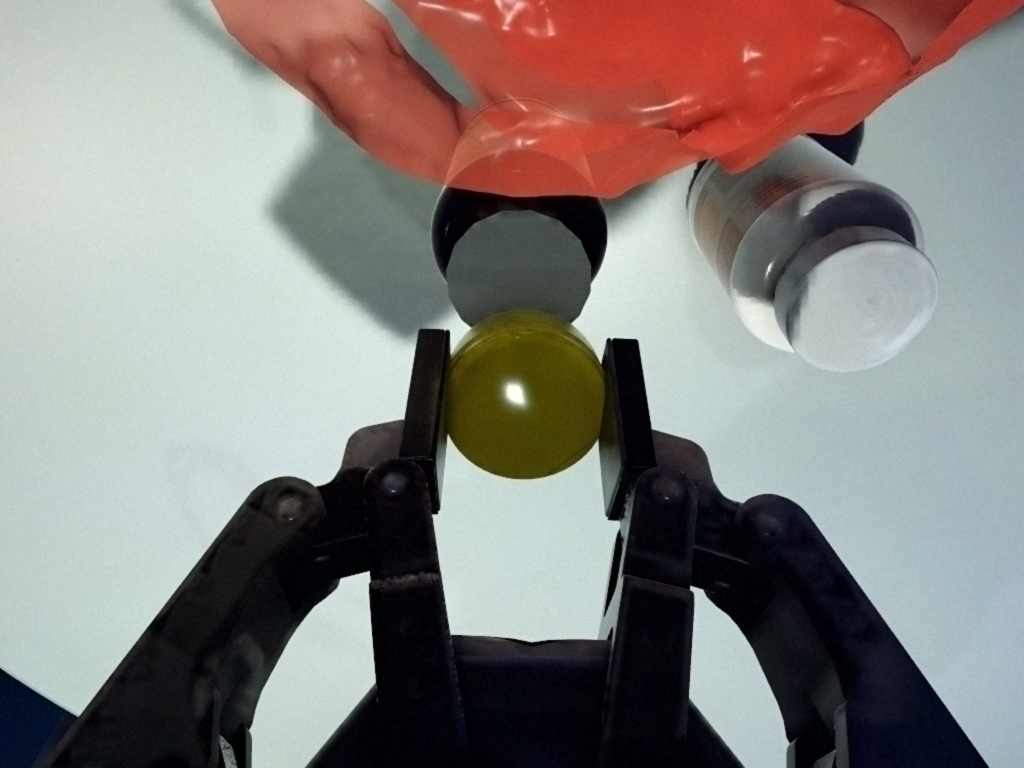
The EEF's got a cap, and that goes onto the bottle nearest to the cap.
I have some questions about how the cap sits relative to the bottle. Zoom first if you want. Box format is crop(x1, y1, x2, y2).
crop(280, 40, 800, 560)
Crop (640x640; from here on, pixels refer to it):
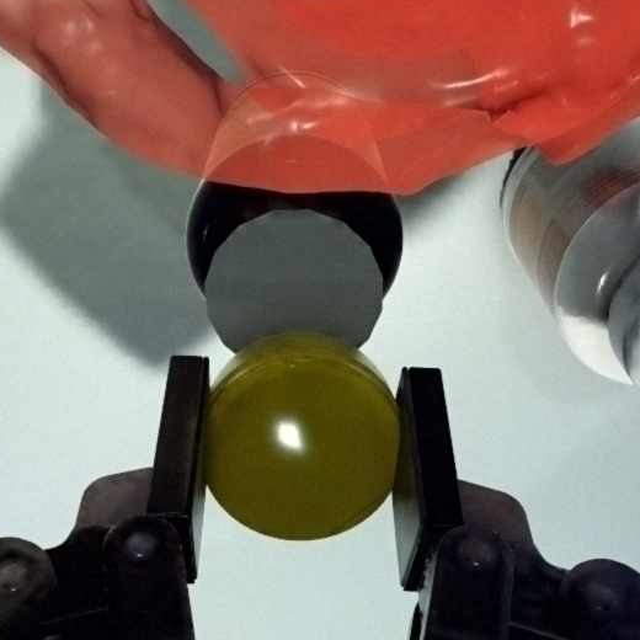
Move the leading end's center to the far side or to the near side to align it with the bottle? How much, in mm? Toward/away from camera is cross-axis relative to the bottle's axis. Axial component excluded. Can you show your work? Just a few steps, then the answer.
Leading end at [299, 423], bottle at [293, 297]
Gap along the axis ≈ 9.4 mm
Pushed straight on, it lands at [299, 399]
Its miss has a component of 102.3 px to the far side
Scale that way ≈ 4.27 px/mm
Offset = 102.3 / 4.27 = 24.0 mm
Answer: Near side, 24.0 mm
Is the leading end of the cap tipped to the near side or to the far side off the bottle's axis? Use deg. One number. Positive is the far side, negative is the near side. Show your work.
If it were straight, the cap would be seen about 33° from end-on
It's seen about 25° from end-on
Its back end leans 33 - 25 = 8° to the near side, so its leading end points to the far side
Answer: 8
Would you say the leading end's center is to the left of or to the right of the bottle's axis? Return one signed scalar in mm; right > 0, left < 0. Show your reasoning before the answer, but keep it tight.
Leading end at [299, 423], bottle at [293, 297]
Gap along the axis ≈ 9.4 mm
Pushed straight on, it lands at [299, 399]
Its miss has a component of 4.8 px right
Scale that way ≈ 4.8 px/mm
Offset = 4.8 / 4.8 = 1.0 mm
Answer: 1.0
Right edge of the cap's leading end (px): [395, 421]
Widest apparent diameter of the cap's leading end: 192 px
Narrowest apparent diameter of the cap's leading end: 173 px
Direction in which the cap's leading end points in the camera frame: [-0.01, -0.42, 0.91]
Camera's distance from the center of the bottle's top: 16.9 cm
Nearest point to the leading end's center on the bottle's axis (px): [293, 317]
